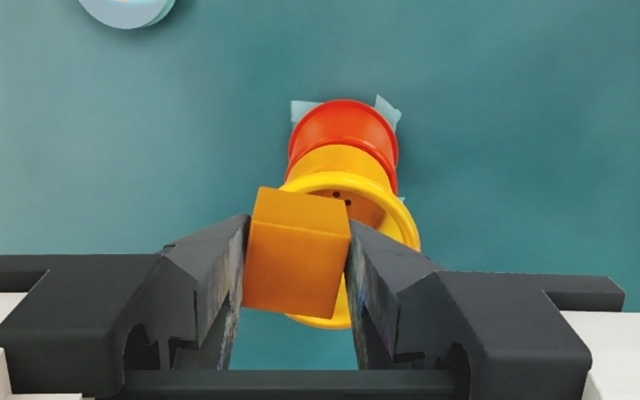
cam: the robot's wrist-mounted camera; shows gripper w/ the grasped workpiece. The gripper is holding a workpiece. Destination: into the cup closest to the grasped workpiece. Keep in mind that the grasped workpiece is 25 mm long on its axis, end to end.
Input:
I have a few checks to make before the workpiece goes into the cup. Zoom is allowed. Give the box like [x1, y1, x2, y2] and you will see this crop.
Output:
[120, 0, 510, 390]
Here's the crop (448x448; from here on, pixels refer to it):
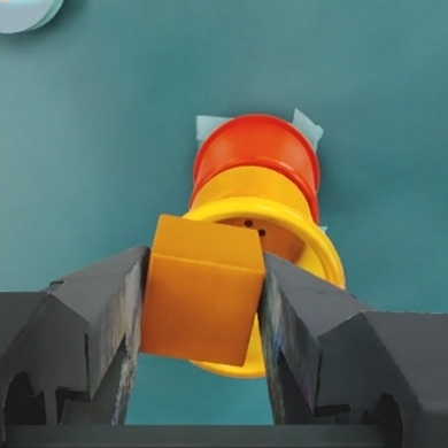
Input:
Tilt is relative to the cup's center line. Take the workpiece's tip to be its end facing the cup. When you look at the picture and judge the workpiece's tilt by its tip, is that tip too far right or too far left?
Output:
The tip is too far left.
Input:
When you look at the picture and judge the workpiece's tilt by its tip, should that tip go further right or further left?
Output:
The tip should go further right.
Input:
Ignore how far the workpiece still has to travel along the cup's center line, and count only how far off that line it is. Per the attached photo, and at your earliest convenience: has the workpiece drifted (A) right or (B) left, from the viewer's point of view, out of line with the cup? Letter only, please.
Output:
B
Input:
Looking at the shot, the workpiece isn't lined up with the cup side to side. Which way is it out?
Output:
Left
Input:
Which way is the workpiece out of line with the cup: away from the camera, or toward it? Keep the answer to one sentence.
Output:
It is out of line toward the camera.
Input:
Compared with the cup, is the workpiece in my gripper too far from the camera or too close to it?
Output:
It's too close to the camera.
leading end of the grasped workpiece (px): [201, 265]
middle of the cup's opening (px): [244, 296]
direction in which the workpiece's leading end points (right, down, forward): [-0.02, -0.36, 0.93]
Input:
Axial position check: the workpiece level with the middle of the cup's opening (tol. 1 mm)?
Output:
no
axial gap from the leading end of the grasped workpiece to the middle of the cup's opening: 21 mm
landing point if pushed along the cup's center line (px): [209, 235]
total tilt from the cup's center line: 5°
